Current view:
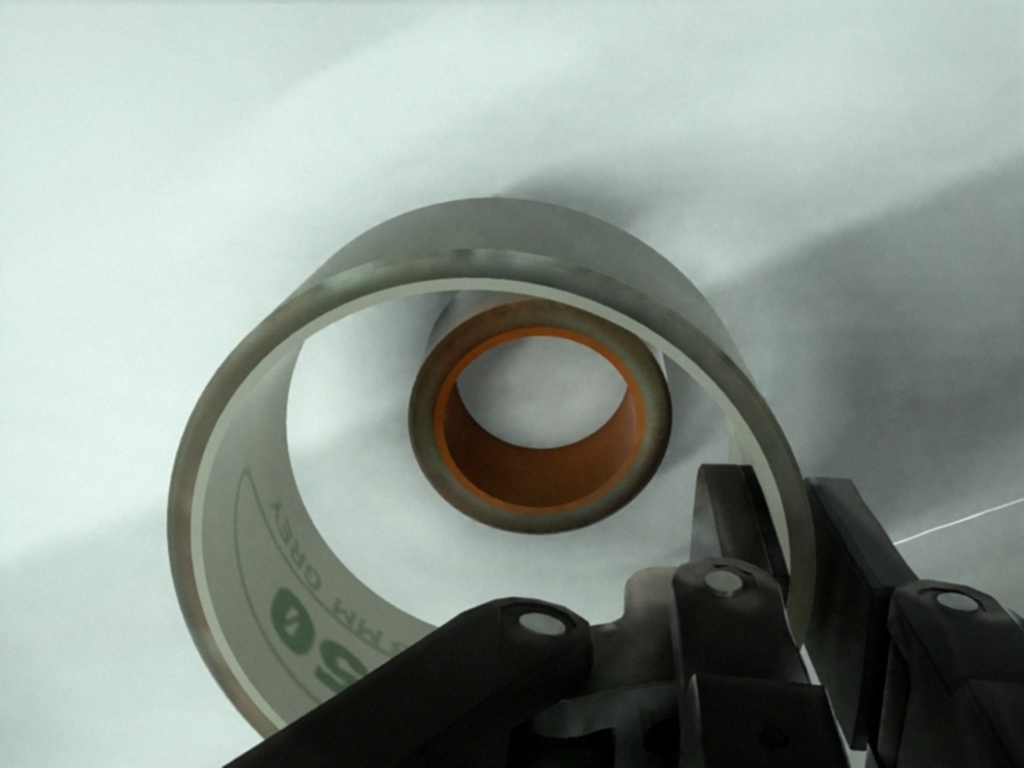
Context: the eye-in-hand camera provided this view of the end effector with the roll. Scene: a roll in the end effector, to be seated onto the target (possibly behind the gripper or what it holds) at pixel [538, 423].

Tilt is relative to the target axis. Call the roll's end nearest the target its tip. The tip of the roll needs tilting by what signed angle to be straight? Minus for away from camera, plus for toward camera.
+7°

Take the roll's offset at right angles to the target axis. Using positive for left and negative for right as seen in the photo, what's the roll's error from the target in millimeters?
+5.4 mm
